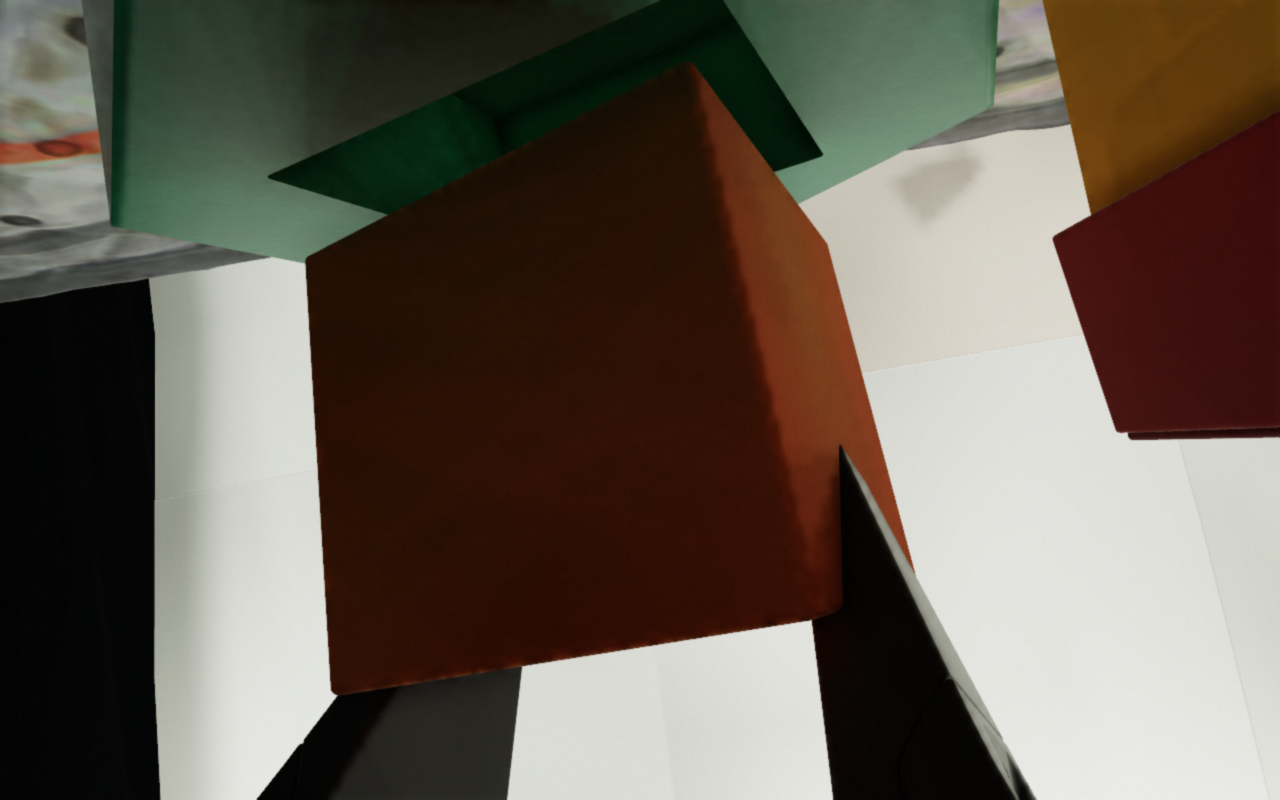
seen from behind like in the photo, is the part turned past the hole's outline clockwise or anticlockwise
anticlockwise
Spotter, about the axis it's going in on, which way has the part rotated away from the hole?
Counterclockwise
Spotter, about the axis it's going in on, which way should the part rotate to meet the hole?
Clockwise
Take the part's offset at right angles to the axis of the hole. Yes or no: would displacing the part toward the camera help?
Yes
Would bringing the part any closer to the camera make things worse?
No
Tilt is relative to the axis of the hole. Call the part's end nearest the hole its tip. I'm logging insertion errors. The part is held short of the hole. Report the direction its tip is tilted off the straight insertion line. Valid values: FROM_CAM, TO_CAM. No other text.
FROM_CAM
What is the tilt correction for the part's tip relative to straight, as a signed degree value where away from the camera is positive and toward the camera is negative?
-11.4°
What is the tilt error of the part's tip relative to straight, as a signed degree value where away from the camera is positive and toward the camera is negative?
+11.4°
